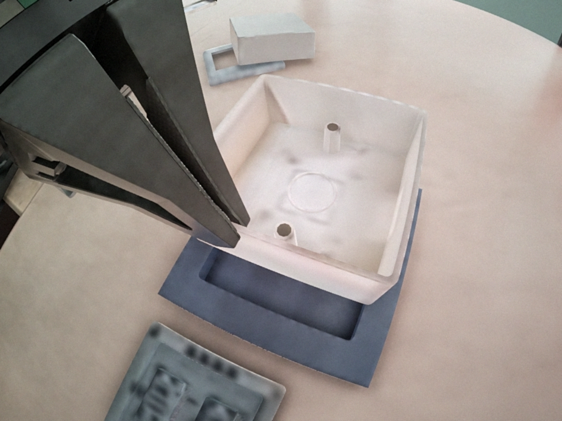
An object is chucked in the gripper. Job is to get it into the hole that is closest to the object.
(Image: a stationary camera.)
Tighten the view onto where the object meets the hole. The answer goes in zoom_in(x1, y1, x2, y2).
zoom_in(130, 90, 460, 420)
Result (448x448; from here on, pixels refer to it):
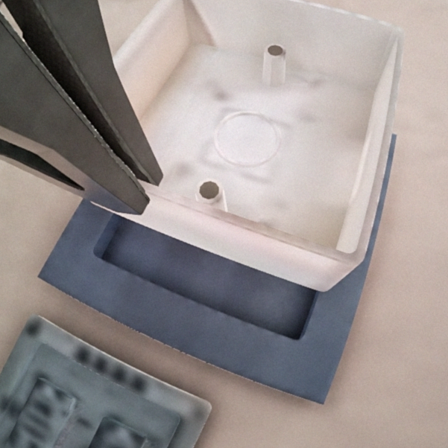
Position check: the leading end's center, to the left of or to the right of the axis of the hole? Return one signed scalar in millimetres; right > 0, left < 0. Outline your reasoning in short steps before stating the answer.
Leading end at (247, 141), hole at (234, 200)
Gap along the axis ≈ 29.1 mm
Pushed straight in, it lands at (245, 181)
Its miss has a component of 11.3 px right
Scale that way ≈ 2.45 px/mm
Offset = 11.3 / 2.45 = 4.6 mm
Final answer: 4.6
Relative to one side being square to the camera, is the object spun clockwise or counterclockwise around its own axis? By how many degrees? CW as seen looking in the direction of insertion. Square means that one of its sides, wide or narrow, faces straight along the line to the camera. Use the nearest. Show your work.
Across its leading end, its midline runs from (143, 110) to (362, 177)
Square to the camera, that would run from (130, 141) to (363, 141)
So it's rolled about 20° clockwise
Final answer: clockwise, 20°
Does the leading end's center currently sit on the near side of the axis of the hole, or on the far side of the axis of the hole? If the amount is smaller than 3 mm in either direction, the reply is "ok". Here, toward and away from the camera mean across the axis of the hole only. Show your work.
Leading end at (247, 141), hole at (234, 200)
Gap along the axis ≈ 29.1 mm
Pushed straight in, it lands at (245, 181)
Its miss has a component of 19.4 px to the far side
Scale that way ≈ 2.17 px/mm
Offset = 19.4 / 2.17 = 8.9 mm
Final answer: far side
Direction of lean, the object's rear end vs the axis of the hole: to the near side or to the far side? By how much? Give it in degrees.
0°
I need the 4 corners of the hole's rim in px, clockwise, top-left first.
(183, 94), (360, 149), (301, 342), (90, 253)
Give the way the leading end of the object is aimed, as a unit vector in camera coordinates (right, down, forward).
[0.09, 0.51, 0.85]
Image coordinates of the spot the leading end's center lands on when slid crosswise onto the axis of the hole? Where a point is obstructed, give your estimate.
(233, 162)
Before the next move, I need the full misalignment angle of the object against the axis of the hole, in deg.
1°
